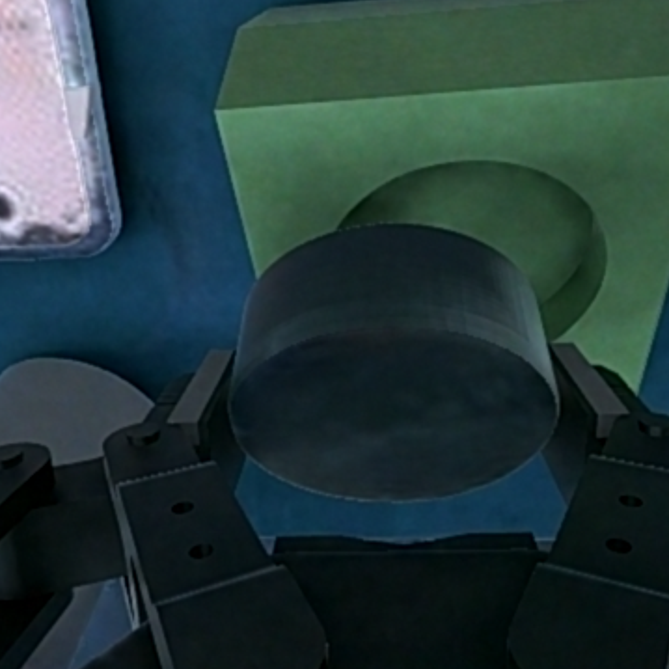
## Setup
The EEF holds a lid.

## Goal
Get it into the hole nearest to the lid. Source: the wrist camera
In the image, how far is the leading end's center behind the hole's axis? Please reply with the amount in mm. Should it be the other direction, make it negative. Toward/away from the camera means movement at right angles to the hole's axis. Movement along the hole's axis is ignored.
-9.4

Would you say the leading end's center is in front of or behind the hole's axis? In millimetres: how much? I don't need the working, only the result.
in front, 9.4 mm

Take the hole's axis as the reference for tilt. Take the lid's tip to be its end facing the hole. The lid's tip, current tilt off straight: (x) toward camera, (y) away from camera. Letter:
x

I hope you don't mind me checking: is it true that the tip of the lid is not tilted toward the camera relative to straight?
No
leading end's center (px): (390, 330)
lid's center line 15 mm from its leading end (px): (392, 389)
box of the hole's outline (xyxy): [323, 160, 606, 370]
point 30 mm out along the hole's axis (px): (477, 376)
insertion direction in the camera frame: [0.00, -0.70, 0.71]
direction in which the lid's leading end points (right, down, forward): [0.00, -0.75, 0.66]
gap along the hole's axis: 23.6 mm
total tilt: 4.3 deg
